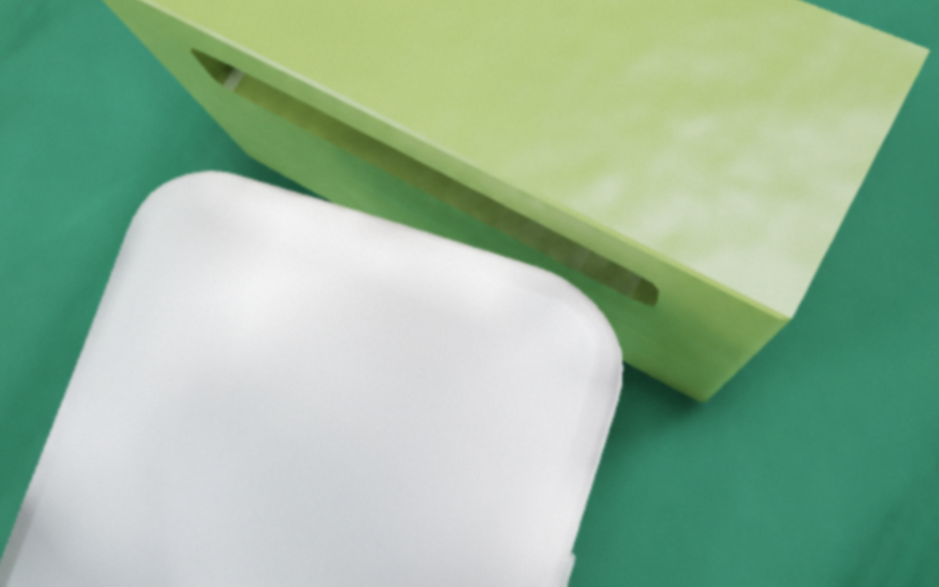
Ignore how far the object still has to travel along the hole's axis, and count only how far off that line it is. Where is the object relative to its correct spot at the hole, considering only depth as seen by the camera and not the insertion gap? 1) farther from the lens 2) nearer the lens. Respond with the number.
2

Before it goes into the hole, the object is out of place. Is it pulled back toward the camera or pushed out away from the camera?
Pulled back

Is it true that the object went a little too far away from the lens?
No

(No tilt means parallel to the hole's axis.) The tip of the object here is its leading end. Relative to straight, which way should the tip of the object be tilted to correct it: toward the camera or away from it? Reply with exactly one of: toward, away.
away

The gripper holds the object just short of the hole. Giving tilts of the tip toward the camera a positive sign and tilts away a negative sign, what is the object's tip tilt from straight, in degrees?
+2°

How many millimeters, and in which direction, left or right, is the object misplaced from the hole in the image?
1.2 mm, right

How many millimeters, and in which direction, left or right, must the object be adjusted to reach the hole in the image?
1.2 mm, left

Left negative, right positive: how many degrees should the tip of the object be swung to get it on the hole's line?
12°

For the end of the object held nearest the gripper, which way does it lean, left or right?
right

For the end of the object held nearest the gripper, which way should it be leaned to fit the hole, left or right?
left
